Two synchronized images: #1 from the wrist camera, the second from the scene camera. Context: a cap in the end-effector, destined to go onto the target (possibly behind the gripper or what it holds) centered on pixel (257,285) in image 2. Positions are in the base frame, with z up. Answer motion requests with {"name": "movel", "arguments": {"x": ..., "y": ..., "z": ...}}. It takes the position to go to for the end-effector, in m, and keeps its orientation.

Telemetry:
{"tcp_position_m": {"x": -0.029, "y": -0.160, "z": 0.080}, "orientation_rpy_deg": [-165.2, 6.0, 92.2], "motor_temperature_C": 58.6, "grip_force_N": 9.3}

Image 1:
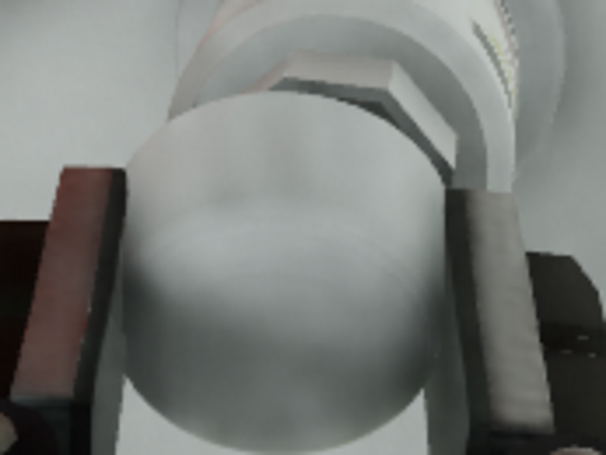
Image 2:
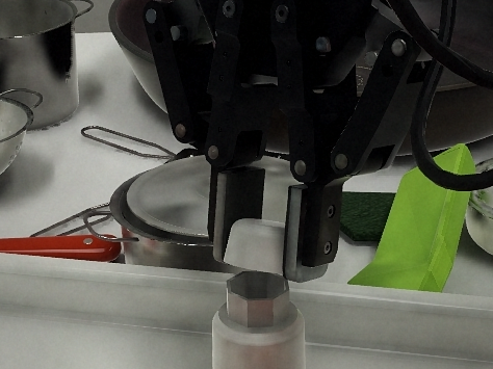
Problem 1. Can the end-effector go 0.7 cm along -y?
{"name": "movel", "arguments": {"x": -0.029, "y": -0.167, "z": 0.080}}

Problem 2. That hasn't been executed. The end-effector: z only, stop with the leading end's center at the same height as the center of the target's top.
{"name": "movel", "arguments": {"x": -0.029, "y": -0.160, "z": 0.070}}
